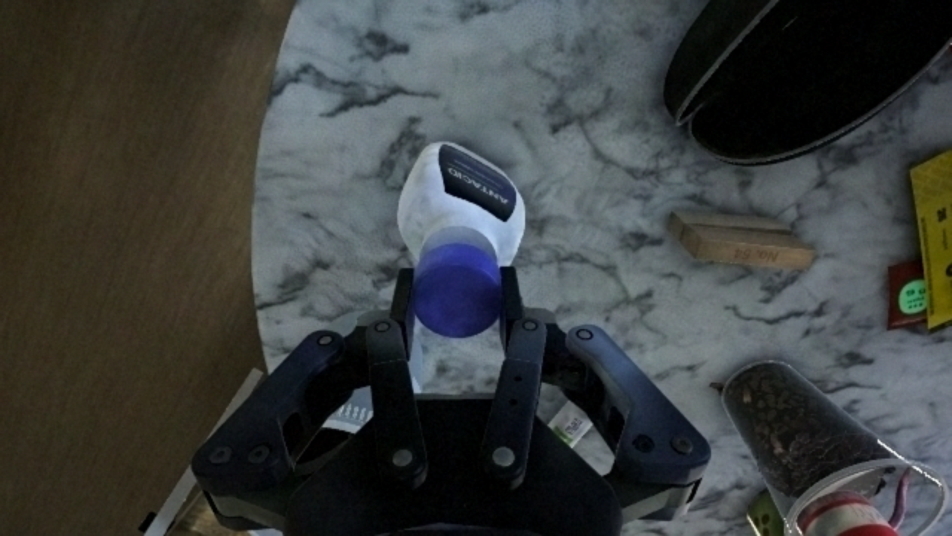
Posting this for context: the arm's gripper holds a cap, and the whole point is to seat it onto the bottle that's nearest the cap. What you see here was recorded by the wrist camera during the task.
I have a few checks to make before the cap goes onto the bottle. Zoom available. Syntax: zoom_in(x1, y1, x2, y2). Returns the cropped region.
zoom_in(350, 170, 530, 350)
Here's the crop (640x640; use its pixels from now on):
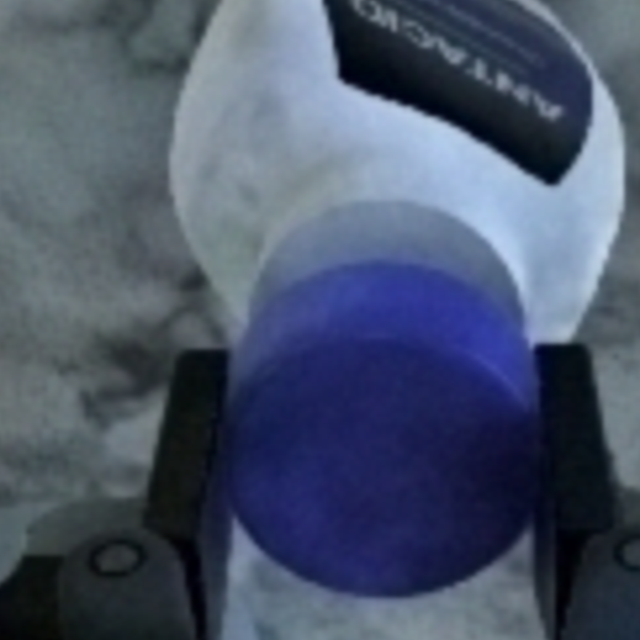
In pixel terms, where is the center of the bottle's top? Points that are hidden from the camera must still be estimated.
[385, 332]
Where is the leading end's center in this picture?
[385, 401]
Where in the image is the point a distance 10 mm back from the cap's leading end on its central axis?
[384, 447]
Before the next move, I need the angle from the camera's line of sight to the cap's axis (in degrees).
33
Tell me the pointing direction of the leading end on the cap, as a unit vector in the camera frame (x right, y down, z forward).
[-0.02, -0.52, 0.85]
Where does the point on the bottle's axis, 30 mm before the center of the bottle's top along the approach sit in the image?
[377, 449]
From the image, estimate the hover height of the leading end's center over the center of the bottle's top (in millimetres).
7.1
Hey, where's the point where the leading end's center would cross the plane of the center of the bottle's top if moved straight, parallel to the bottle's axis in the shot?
[387, 375]
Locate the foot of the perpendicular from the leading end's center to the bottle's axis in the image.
[384, 357]
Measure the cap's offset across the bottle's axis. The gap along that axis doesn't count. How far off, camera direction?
6.1 mm too far from the camera.
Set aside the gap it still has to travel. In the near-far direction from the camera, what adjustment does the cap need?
Move it nearer the camera.
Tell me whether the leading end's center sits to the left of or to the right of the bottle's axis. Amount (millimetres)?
0.6 mm right
